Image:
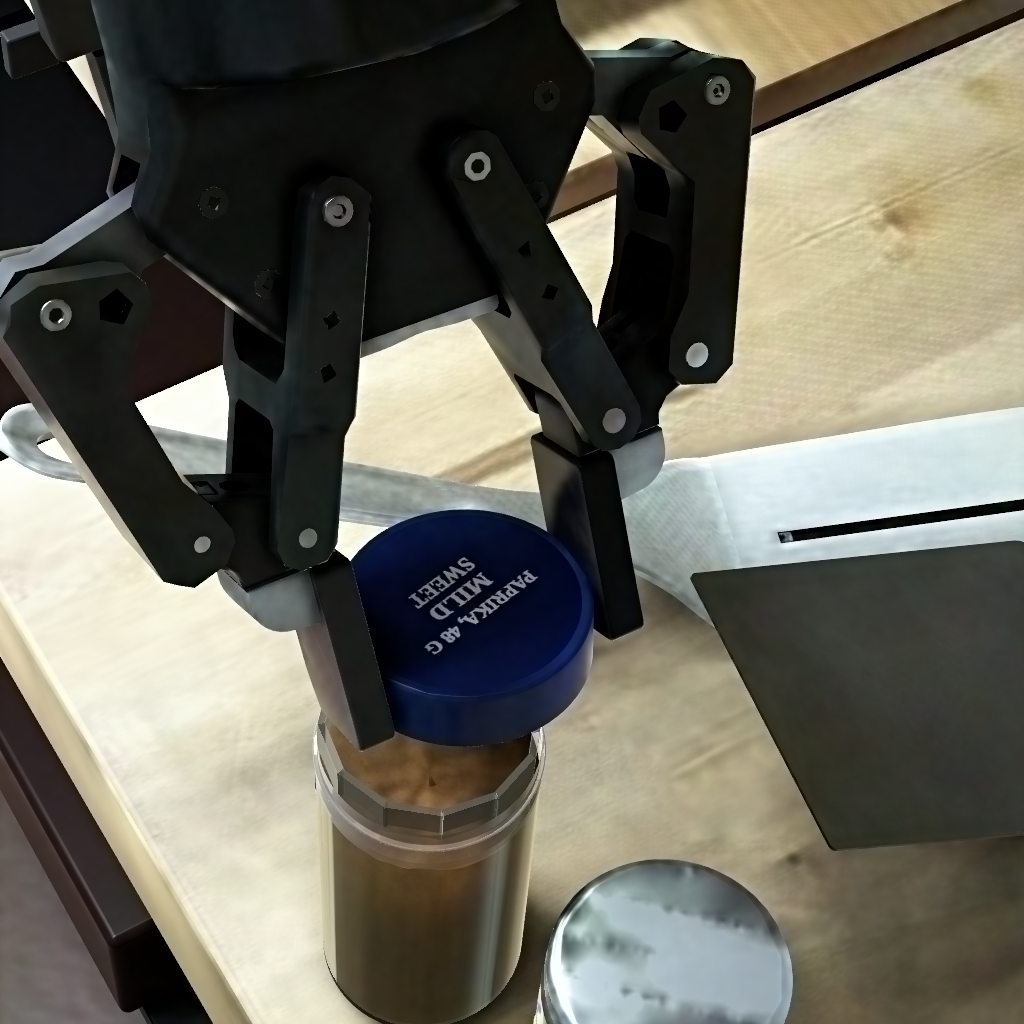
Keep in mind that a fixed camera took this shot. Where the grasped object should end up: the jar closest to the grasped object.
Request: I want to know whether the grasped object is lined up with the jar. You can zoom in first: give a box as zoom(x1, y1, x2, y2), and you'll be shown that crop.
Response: zoom(170, 400, 680, 910)
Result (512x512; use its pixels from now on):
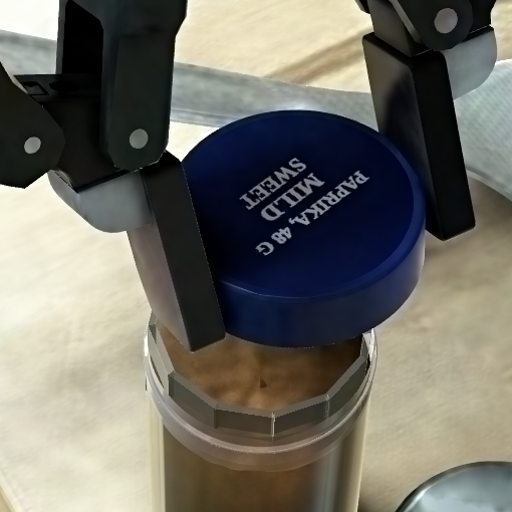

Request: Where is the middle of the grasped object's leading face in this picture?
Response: (296, 247)

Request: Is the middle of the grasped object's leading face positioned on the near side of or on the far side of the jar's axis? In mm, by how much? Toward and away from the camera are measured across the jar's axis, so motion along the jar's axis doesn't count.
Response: far side, 11.4 mm

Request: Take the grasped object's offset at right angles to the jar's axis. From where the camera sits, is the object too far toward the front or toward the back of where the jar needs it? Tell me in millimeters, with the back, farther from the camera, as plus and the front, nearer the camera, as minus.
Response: +11.4 mm

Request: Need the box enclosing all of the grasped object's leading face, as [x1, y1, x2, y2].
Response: [167, 153, 424, 348]

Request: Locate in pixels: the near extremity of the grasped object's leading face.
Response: (288, 349)

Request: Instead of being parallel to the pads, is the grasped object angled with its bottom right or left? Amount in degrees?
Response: left, 1 degree

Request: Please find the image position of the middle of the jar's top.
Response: (262, 316)

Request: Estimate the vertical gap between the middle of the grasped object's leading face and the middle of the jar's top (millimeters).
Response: 6.9 mm

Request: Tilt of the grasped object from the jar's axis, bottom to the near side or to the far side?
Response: near side

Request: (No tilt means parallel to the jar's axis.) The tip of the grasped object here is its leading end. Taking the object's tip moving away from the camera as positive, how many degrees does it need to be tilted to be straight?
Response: 9°

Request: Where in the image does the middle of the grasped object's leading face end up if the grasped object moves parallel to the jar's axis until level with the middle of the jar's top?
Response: (294, 266)
